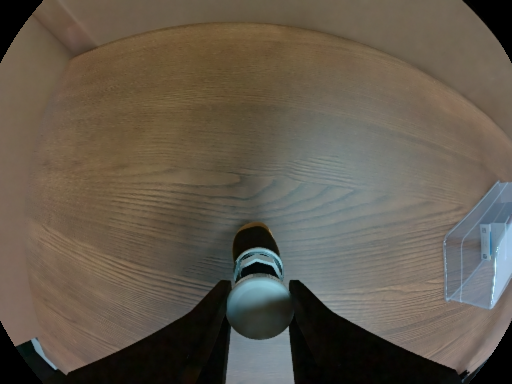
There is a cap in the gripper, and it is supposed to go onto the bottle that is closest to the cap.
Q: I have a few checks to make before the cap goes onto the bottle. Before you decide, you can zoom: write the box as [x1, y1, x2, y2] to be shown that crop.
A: [220, 230, 340, 350]
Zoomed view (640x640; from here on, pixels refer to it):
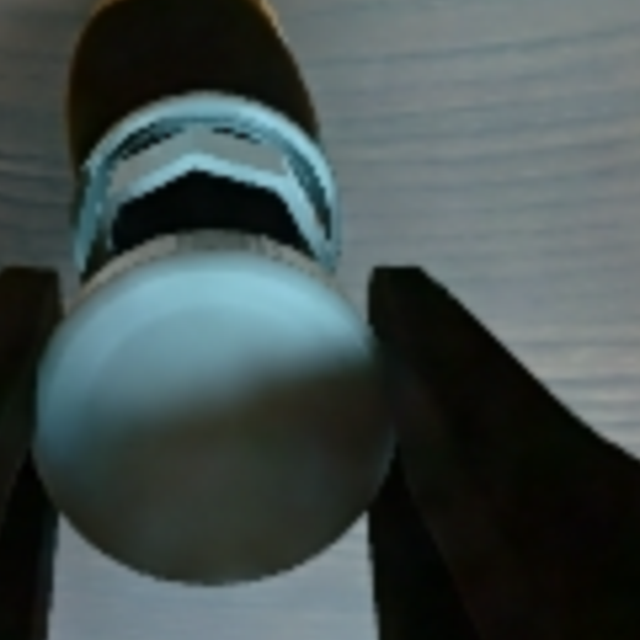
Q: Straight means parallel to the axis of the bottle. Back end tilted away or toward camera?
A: toward
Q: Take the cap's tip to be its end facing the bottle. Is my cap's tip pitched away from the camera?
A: Yes.
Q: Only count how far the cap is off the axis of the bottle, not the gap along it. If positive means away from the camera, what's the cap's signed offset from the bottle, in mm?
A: +8.5 mm
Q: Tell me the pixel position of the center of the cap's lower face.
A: x=211, y=385
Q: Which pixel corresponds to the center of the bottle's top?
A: x=206, y=272
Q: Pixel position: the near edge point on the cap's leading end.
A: x=208, y=229
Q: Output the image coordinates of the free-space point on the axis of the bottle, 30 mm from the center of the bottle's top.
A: x=209, y=415
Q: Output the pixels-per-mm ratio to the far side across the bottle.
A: 9.4
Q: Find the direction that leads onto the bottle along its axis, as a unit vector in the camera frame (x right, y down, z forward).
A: [0.01, 0.09, 1.00]
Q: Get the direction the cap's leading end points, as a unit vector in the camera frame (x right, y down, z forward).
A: [0.01, 0.33, 0.94]
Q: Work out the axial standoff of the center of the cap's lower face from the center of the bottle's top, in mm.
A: 8.1 mm
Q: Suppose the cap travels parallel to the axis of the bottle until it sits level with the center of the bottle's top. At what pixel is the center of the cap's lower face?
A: x=210, y=349
